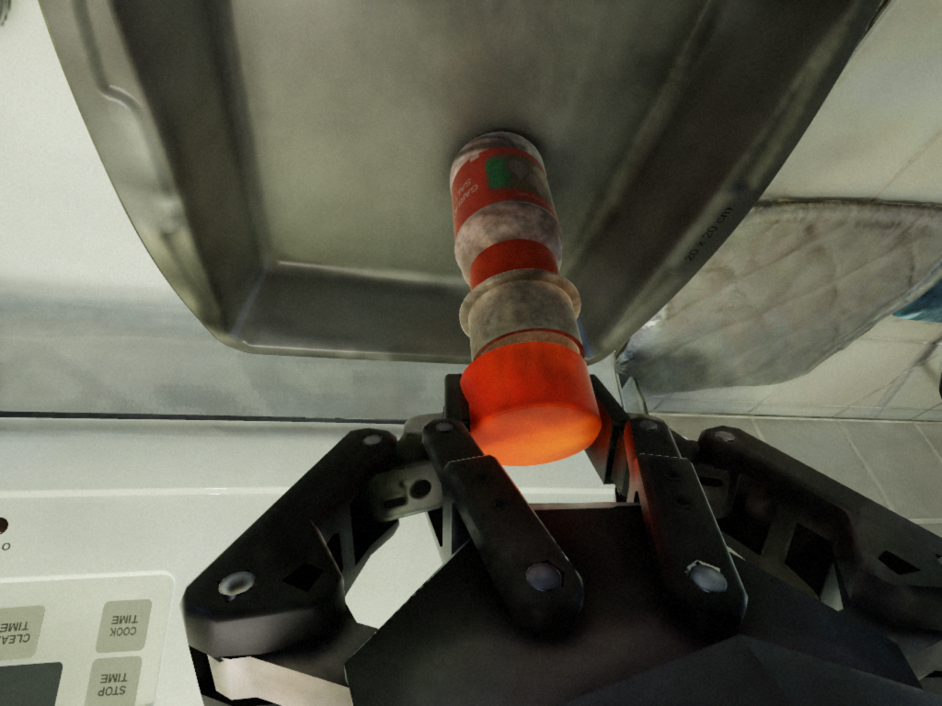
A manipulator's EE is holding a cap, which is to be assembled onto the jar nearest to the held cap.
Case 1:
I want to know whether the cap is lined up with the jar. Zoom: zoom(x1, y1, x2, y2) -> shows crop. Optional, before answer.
zoom(380, 270, 640, 530)
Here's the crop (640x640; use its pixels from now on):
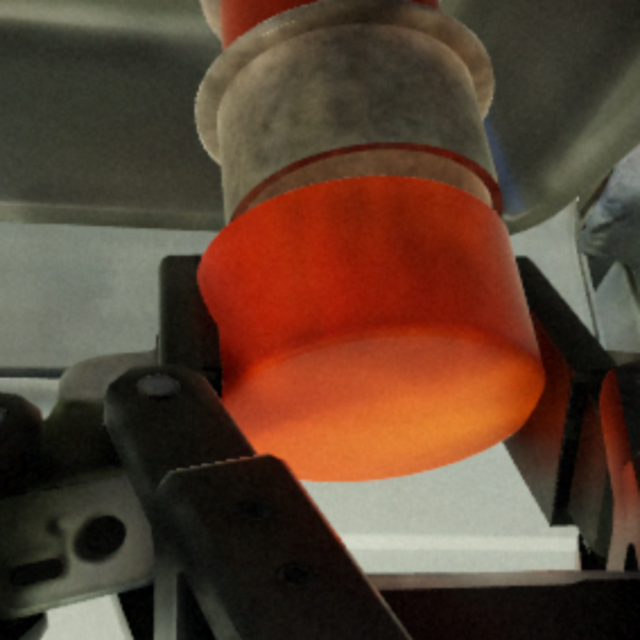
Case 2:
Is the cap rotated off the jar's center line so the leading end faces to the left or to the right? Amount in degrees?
Right, 1°
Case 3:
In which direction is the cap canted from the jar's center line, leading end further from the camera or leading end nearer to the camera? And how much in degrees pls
0°
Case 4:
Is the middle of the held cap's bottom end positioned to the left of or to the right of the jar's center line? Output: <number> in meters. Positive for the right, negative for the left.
-0.003
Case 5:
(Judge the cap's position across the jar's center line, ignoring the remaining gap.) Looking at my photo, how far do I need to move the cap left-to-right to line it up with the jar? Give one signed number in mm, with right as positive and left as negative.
+3 mm
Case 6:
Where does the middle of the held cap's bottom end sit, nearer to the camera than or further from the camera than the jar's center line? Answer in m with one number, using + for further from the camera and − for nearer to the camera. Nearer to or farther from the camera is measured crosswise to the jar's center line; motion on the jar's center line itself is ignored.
0.002
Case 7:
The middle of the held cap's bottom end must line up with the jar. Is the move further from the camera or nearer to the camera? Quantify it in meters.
Nearer, 0.002 m
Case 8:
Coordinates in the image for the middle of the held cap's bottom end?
[352, 269]
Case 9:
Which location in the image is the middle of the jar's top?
[364, 229]
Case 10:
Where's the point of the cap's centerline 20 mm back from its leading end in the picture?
[373, 399]
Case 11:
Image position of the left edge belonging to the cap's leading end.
[199, 294]
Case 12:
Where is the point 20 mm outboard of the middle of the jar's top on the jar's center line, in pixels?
[387, 356]
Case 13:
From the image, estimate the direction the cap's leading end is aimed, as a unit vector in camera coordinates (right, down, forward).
[-0.07, -0.80, 0.59]
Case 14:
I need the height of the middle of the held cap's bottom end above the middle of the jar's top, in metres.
0.005 m
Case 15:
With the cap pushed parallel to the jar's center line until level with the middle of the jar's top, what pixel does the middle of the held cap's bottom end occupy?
[347, 242]
